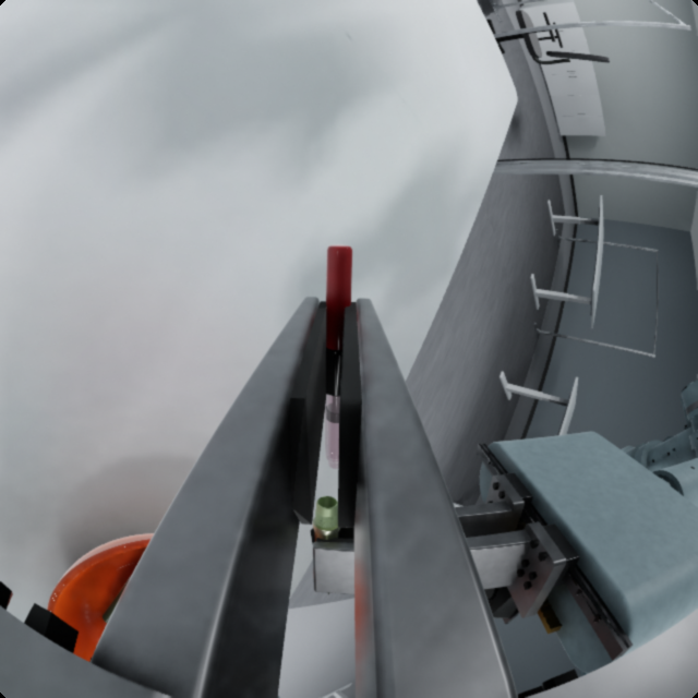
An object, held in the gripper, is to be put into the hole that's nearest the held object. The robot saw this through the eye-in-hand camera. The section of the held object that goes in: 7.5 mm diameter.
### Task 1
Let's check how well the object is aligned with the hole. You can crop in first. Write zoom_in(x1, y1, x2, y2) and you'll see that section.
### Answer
zoom_in(240, 340, 440, 540)
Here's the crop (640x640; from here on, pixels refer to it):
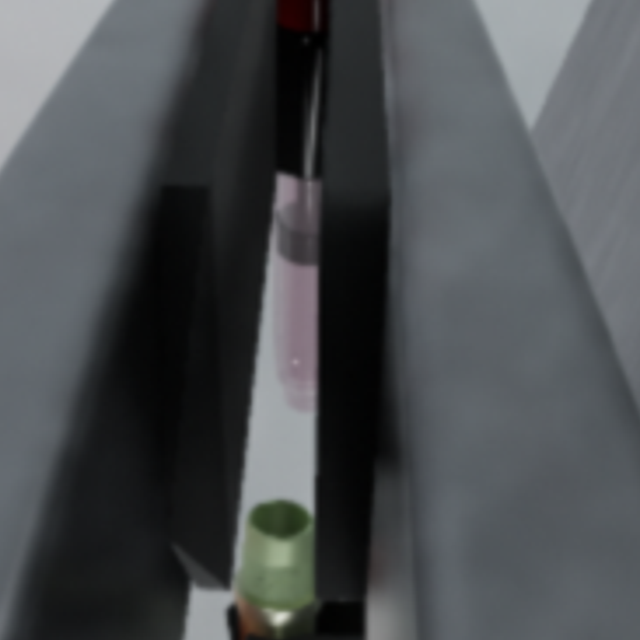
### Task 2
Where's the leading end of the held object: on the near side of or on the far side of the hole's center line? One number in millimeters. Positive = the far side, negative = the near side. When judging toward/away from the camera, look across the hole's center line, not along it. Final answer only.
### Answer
-4.4
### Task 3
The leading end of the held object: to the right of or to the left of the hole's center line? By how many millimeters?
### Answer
right, 2.6 mm
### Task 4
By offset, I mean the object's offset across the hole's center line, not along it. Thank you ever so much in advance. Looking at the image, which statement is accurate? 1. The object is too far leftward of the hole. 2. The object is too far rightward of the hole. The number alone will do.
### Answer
2
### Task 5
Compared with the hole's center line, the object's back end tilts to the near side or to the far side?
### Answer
near side
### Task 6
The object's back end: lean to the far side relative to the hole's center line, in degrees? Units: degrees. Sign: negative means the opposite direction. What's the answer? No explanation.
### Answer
-11
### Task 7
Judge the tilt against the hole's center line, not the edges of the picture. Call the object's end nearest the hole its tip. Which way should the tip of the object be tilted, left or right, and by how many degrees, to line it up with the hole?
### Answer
Left, 2 degrees
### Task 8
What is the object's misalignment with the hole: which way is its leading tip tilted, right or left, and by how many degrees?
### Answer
Right, 2 degrees
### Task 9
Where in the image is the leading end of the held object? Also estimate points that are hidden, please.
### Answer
(308, 395)
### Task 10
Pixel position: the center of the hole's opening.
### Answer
(280, 519)
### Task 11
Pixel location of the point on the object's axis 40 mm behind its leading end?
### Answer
(312, 55)
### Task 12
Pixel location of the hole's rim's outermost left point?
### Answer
(249, 517)
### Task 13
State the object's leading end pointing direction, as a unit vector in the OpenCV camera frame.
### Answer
[-0.03, 0.92, 0.40]
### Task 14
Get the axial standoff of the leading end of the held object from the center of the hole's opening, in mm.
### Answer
20.7 mm
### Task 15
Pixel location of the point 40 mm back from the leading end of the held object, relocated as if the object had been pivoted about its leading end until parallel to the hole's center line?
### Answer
(325, 28)
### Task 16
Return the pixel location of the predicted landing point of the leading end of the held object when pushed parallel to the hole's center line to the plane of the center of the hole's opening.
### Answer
(301, 542)
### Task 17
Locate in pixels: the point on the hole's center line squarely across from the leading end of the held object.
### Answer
(284, 373)
